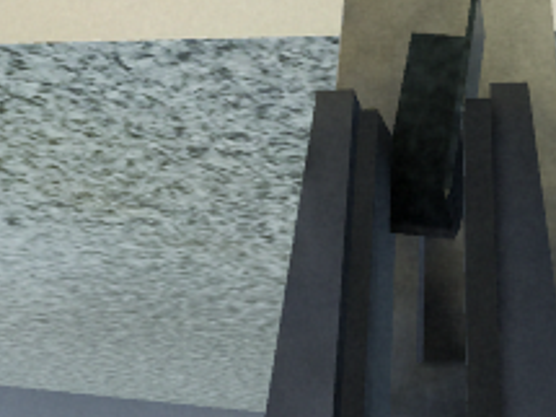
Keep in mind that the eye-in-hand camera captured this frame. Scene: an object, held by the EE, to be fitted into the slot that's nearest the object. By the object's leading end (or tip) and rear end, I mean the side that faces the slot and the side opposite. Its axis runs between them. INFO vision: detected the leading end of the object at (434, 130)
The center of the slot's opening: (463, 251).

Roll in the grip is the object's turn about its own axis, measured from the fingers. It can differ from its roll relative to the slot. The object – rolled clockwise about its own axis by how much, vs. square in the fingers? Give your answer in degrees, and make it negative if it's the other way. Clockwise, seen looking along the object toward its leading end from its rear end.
8
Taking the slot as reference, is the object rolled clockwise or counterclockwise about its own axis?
Clockwise
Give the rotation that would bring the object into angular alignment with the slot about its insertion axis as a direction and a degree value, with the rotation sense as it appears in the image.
anticlockwise 8 deg
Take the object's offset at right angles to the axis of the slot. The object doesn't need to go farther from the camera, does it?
No, it doesn't.
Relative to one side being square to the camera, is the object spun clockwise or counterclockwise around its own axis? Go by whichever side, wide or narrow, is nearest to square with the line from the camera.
Clockwise
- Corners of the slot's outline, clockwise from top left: (420, 157), (505, 154), (513, 361), (416, 362)
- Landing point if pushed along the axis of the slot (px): (458, 225)
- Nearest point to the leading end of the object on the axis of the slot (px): (440, 160)
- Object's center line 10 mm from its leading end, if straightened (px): (424, 90)
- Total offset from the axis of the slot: 3.8 mm
